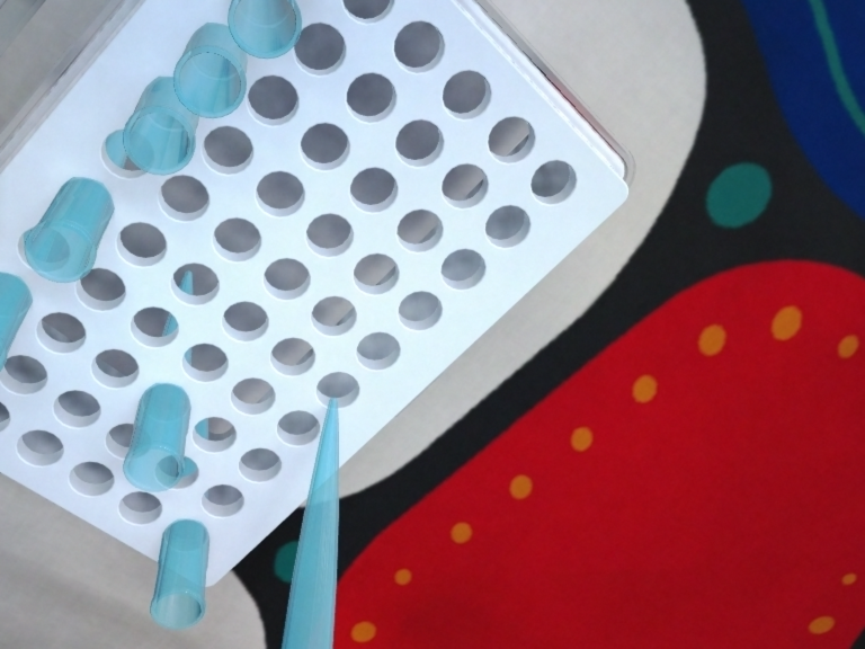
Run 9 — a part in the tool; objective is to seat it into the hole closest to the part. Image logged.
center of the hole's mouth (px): [337, 391]
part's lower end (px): [333, 400]
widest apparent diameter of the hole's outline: 42 px
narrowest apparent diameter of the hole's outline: 36 px
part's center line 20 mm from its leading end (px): [324, 487]
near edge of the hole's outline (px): [335, 372]
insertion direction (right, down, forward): [-0.15, -0.46, 0.87]
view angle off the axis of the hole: 32°
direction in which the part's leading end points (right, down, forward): [0.00, -0.65, 0.76]
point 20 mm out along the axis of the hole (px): [345, 456]

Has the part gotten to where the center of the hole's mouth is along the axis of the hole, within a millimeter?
yes
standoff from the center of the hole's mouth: 0.3 mm
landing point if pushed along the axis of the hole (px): [333, 399]

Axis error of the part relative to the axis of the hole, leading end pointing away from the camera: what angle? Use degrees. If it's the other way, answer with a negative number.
-12

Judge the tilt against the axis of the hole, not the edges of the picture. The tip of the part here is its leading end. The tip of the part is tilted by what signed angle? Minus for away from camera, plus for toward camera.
+12°

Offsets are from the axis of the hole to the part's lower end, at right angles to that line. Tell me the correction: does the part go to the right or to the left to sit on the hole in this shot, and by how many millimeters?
To the right, 0.9 millimeters

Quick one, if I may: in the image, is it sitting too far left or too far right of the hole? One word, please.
left

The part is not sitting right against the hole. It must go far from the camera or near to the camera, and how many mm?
Near to the camera, by 1.6 mm.

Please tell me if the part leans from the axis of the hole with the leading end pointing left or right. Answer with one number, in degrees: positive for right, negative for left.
9
